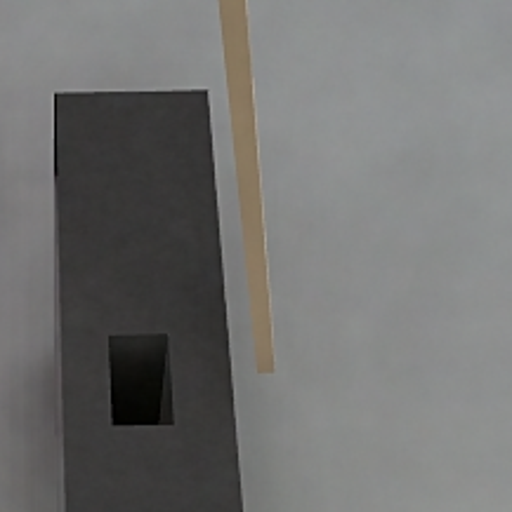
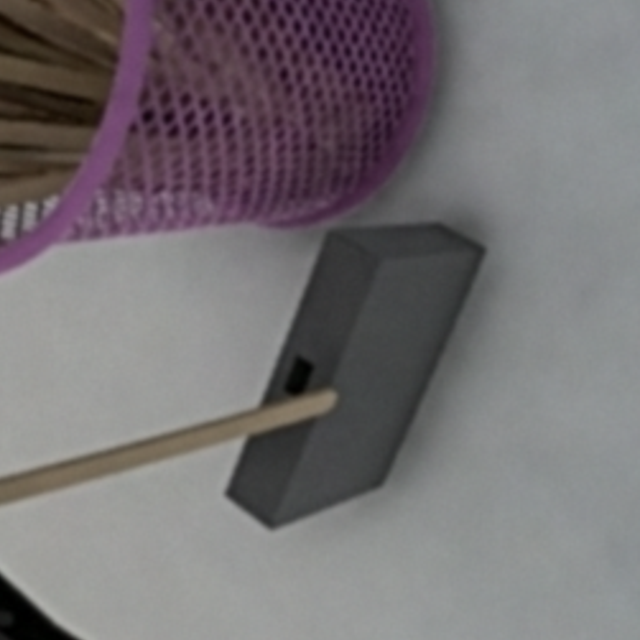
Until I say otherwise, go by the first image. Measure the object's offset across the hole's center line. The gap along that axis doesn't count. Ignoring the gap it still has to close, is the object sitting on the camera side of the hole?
No
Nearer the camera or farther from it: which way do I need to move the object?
Nearer the camera.
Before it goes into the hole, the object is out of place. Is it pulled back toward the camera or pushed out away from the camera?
Pushed out
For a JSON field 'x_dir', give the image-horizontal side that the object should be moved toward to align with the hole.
left
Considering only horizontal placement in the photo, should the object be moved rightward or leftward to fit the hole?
It should be moved leftward.
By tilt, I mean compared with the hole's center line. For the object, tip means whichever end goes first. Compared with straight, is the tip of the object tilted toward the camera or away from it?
The tip is tilted 11° away from the camera.
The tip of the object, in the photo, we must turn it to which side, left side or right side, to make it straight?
left
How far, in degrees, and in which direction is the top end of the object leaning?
6° to the left
